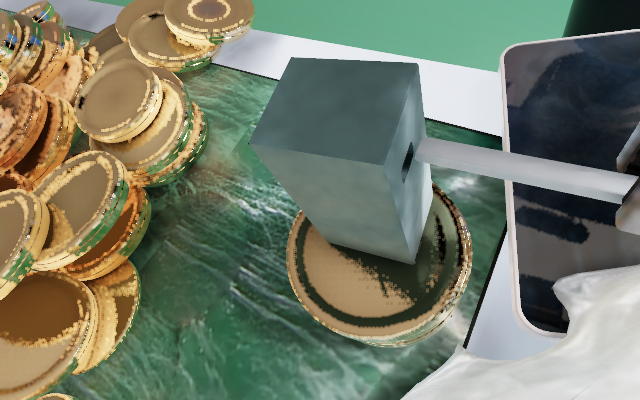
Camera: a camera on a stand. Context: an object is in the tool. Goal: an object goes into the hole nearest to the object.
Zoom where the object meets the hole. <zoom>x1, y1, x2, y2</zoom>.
<zoom>370, 50, 560, 240</zoom>
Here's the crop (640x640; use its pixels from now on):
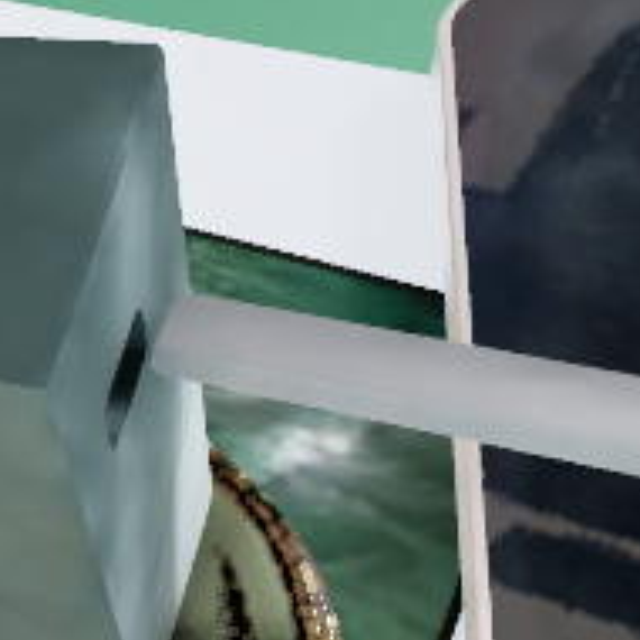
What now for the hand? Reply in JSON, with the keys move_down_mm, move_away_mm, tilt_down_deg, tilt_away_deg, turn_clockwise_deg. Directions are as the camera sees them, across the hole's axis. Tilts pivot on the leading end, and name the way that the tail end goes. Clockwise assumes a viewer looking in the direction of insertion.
{"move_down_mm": 4.3, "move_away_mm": -1.4, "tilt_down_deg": -3, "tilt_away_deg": -3, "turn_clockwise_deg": -12}
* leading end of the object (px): x=161, y=330
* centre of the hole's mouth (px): x=126, y=379
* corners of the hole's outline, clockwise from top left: x=140, y=298, x=148, y=348, x=113, y=458, x=102, y=413
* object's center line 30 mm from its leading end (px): x=567, y=411
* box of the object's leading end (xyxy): [148, 289, 174, 372]
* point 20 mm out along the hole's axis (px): x=387, y=420
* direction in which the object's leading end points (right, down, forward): [-0.90, -0.25, 0.37]
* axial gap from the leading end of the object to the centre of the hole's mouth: 1.8 mm
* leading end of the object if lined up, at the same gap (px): x=148, y=382
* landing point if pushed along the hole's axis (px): x=139, y=327
